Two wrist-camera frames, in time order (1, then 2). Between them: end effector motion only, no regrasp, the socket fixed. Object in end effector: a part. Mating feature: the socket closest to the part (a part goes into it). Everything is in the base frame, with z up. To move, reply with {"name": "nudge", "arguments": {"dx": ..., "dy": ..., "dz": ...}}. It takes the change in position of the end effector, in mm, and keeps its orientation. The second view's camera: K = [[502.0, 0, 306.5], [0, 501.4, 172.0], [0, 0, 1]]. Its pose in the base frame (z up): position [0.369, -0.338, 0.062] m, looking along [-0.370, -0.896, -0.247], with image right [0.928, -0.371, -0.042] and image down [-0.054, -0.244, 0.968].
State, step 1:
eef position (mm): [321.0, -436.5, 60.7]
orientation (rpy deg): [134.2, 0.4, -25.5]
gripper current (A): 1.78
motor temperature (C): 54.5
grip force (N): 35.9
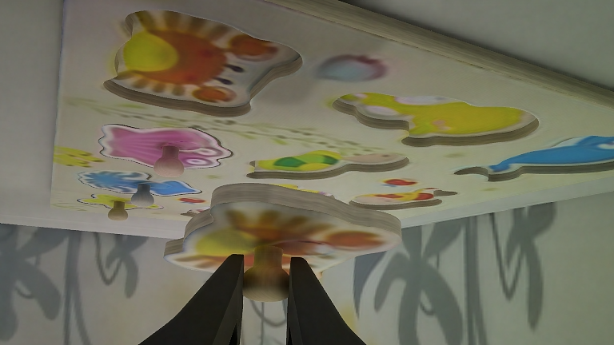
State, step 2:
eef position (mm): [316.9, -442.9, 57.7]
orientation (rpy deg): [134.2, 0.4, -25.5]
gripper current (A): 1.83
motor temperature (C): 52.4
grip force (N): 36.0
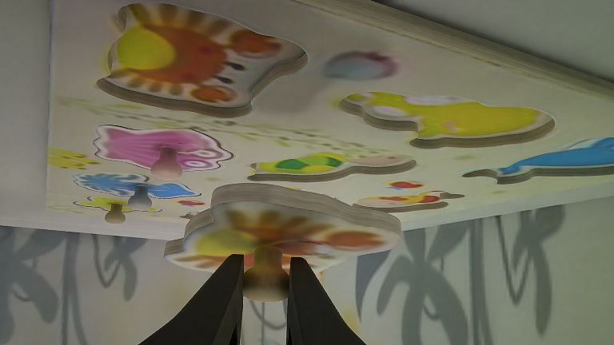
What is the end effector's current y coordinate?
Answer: -442.9
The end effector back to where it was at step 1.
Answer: {"name": "nudge", "arguments": {"dx": 4.1, "dy": 6.4, "dz": 3.0}}
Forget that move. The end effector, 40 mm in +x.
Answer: {"name": "nudge", "arguments": {"dx": 40.0, "dy": 0.0, "dz": 0.0}}
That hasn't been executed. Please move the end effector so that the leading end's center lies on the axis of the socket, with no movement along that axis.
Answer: {"name": "nudge", "arguments": {"dx": -20.7, "dy": 9.5, "dz": 0.0}}
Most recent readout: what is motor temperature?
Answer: 52.4 C
